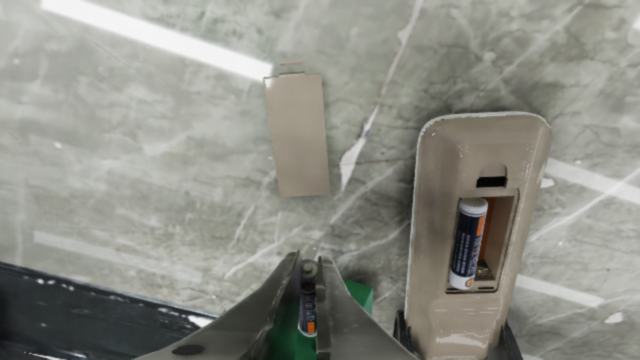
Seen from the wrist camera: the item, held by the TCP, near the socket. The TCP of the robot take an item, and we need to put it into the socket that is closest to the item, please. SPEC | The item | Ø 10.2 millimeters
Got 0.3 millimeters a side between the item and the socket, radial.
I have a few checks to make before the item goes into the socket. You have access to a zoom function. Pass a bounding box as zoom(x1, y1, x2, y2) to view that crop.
zoom(270, 240, 390, 360)
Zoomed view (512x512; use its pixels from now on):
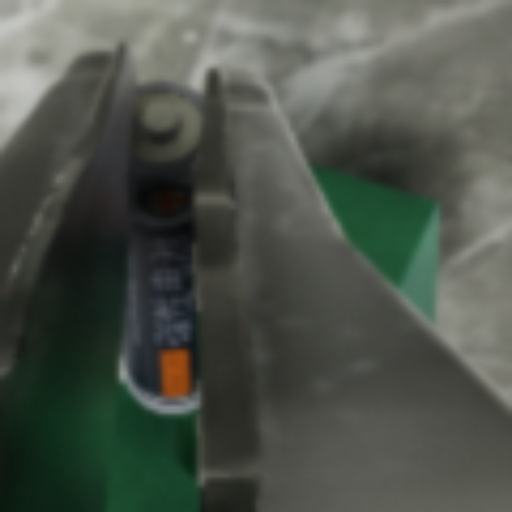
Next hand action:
Swing the item's rear end 12 deg farther from the camera, pivoting on its leading end. Move the item 4.9 mm right and 7.4 mm closer to the camera. Then guide it straight in.
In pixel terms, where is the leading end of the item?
[173, 369]
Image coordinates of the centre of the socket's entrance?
[227, 438]
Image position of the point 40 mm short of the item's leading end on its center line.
[161, 142]
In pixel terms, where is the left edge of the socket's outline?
[173, 443]
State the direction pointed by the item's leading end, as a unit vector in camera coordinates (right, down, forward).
[0.01, 0.75, 0.66]
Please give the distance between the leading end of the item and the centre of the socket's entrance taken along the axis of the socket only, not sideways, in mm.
2.0 mm
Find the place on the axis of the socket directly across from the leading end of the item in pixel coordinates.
[226, 425]
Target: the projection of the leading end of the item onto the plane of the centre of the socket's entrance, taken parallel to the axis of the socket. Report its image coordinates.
[174, 382]
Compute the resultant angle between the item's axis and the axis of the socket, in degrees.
12 deg
